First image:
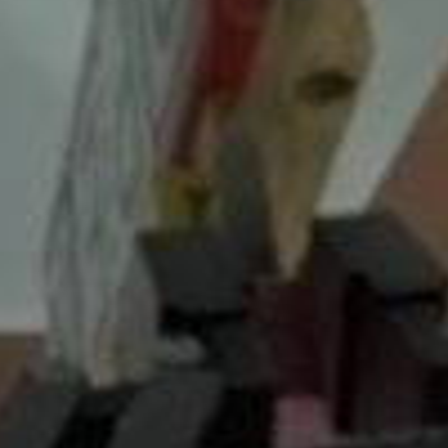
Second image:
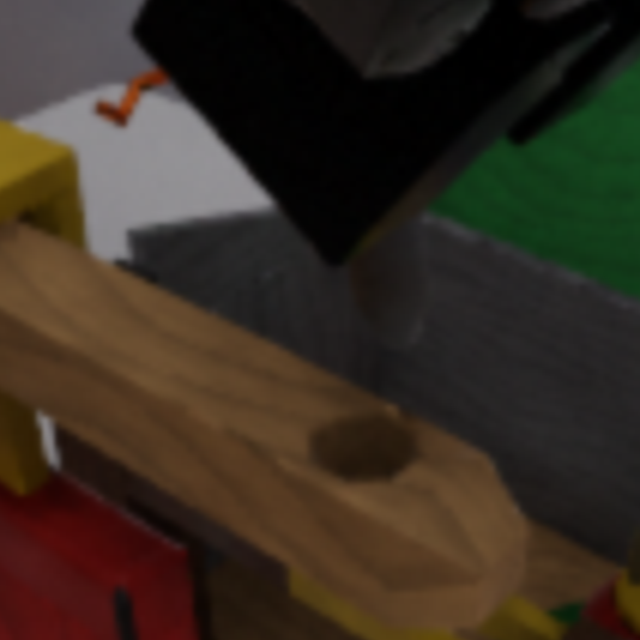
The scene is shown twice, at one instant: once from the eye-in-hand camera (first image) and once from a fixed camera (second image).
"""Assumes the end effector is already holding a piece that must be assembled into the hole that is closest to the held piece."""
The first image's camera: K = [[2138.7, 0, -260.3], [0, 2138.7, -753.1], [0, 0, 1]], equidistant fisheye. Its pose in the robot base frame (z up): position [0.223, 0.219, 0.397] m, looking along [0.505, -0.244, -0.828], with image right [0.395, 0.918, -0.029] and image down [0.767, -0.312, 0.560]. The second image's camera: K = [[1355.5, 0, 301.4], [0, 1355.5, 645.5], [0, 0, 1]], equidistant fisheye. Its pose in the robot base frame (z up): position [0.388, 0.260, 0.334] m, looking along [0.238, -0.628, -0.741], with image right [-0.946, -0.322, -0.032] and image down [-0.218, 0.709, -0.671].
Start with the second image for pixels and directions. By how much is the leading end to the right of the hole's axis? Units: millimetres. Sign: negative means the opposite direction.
2
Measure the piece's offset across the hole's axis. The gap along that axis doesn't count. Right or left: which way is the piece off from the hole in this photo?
It's off to the right.
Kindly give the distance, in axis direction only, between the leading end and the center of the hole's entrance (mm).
1
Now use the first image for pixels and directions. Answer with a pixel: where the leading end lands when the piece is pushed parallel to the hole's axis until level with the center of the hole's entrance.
x=231, y=113
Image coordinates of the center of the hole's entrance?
x=321, y=88
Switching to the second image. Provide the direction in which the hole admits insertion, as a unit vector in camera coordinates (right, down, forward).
[0.03, 0.67, 0.74]
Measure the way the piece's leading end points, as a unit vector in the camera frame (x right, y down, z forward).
[0.17, 0.71, 0.69]
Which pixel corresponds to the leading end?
x=400, y=343
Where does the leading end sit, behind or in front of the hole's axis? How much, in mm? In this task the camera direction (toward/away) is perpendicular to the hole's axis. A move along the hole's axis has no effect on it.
9 mm behind
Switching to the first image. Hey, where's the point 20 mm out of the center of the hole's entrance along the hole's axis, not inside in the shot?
x=350, y=261
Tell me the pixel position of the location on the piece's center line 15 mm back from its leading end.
x=252, y=261
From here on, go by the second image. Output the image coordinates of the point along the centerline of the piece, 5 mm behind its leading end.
x=390, y=277
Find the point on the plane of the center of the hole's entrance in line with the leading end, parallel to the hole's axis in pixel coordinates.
x=399, y=359
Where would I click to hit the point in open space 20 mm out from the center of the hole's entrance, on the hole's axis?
x=361, y=152
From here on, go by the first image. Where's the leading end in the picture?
x=232, y=123
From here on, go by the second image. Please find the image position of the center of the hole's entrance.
x=363, y=445
